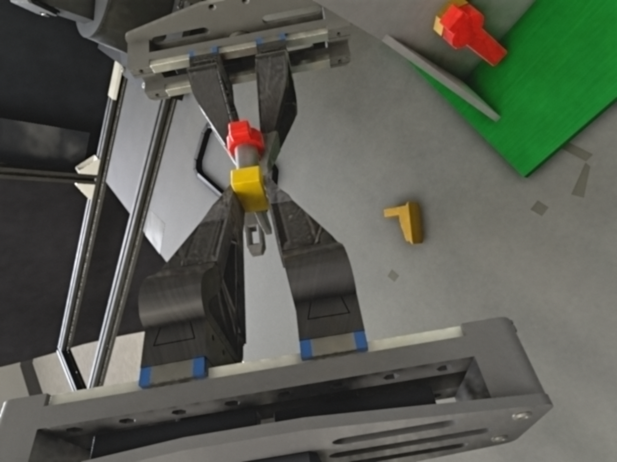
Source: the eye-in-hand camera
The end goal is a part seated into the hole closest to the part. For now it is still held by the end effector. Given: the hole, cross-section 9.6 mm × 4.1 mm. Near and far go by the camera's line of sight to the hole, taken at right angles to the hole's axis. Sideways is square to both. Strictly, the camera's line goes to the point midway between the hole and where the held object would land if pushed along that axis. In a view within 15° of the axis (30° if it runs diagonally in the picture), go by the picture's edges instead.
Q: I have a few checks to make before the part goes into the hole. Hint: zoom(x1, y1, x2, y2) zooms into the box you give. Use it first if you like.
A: zoom(210, 170, 310, 270)
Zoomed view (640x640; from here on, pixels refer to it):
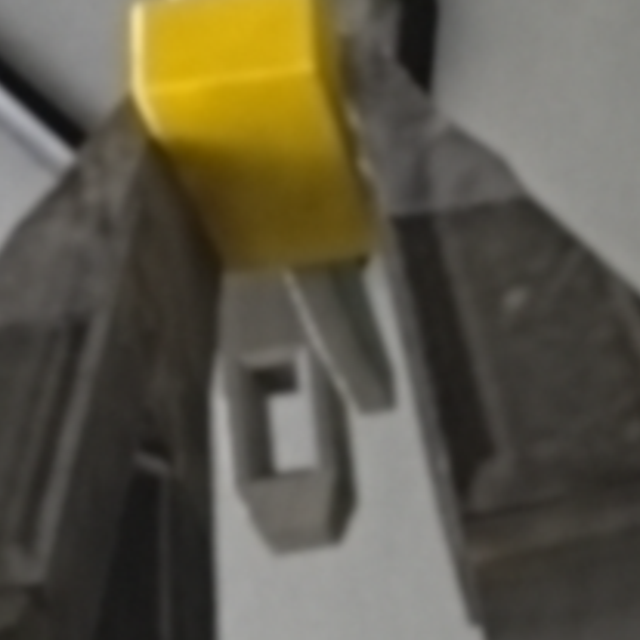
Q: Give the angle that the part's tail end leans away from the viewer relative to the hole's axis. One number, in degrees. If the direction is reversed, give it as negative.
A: +8
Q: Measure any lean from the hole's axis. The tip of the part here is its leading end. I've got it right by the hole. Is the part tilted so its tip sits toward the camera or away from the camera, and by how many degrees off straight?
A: Tip toward the camera, 8°
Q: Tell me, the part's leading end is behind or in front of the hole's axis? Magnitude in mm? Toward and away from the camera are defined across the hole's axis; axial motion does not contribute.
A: in front, 4.6 mm
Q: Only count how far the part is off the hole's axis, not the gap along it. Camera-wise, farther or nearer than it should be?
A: Nearer
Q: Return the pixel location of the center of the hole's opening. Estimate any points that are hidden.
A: [276, 412]
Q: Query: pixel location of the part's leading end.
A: [376, 395]
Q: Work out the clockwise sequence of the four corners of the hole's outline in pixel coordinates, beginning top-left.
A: [243, 361], [298, 351], [310, 465], [254, 474]
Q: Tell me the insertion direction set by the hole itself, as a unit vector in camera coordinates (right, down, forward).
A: [0.10, 0.36, 0.93]
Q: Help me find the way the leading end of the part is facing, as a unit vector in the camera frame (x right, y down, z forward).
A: [0.12, 0.49, 0.86]
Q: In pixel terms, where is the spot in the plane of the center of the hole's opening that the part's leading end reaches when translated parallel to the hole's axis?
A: [384, 409]
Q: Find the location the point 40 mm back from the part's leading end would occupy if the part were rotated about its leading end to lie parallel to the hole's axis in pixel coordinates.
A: [259, 177]
